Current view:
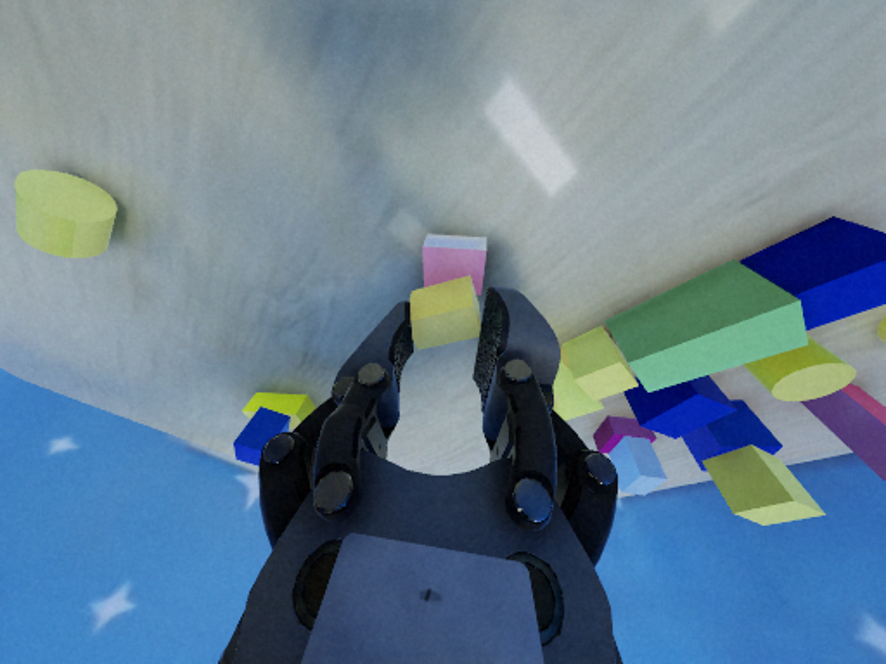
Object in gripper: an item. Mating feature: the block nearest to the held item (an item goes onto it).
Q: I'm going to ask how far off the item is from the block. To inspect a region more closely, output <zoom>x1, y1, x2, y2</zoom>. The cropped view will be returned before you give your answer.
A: <zoom>360, 200, 540, 380</zoom>
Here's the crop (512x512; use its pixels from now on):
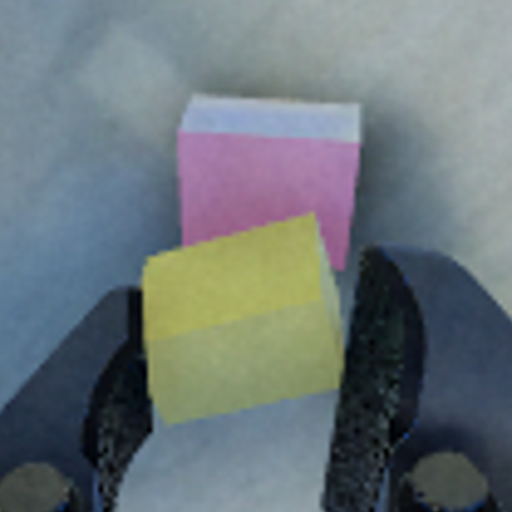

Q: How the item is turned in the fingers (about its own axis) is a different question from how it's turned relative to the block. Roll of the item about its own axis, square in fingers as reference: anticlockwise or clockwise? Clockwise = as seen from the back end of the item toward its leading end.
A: Anticlockwise

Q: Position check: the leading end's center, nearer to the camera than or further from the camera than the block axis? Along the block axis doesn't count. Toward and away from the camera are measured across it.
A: Further

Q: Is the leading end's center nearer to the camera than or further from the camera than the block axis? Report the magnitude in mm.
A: 12.9 mm further

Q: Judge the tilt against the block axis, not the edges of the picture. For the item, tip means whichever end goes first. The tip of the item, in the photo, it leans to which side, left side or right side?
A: left

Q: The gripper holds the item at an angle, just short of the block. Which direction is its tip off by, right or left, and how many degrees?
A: Left, 4 degrees

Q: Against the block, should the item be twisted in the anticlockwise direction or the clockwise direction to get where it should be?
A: clockwise

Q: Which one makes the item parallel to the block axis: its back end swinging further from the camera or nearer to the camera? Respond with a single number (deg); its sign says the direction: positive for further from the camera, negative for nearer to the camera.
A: +2
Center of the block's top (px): [265, 203]
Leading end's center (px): [243, 275]
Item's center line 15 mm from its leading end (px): [240, 325]
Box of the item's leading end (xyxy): [147, 212, 338, 331]
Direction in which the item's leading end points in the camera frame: [0.04, -0.63, 0.77]
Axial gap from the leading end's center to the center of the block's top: 3.6 mm
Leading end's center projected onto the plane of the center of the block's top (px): [245, 264]
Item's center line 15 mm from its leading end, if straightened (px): [233, 325]
